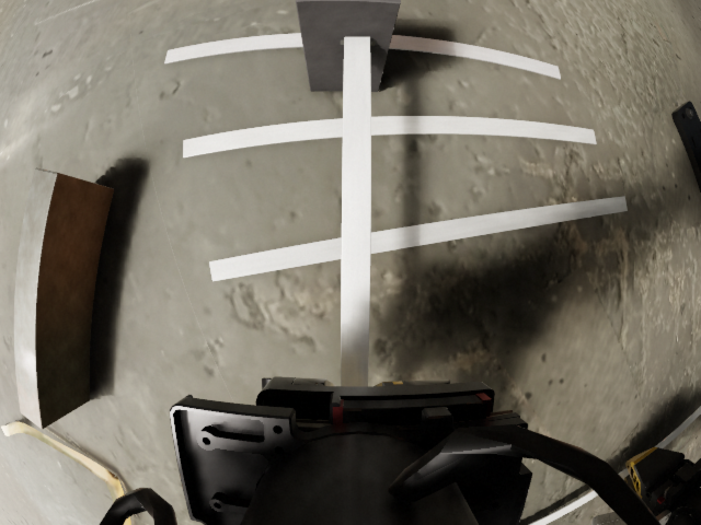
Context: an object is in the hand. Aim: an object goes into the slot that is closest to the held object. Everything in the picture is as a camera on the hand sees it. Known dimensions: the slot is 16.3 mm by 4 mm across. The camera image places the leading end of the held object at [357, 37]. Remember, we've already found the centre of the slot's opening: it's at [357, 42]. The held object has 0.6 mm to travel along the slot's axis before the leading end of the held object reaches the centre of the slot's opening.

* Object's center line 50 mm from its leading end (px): [357, 117]
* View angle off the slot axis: 53°
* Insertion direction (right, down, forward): [0.00, -1.00, -0.02]
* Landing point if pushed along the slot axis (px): [357, 36]

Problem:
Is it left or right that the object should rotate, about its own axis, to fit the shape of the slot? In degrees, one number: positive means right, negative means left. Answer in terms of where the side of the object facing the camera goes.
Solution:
4

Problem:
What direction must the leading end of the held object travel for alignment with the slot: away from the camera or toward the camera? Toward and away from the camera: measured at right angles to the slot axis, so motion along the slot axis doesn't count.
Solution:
Away

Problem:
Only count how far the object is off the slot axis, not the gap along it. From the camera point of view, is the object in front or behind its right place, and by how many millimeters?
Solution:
In front, 5.7 mm

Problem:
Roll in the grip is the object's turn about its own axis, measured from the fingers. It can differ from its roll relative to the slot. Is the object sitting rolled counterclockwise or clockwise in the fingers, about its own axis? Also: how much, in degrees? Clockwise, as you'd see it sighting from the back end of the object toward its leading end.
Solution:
Counterclockwise, 2°

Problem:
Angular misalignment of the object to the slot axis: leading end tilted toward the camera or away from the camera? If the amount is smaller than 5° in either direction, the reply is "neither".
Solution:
neither

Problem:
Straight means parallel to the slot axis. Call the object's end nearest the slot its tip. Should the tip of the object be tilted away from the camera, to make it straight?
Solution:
Yes
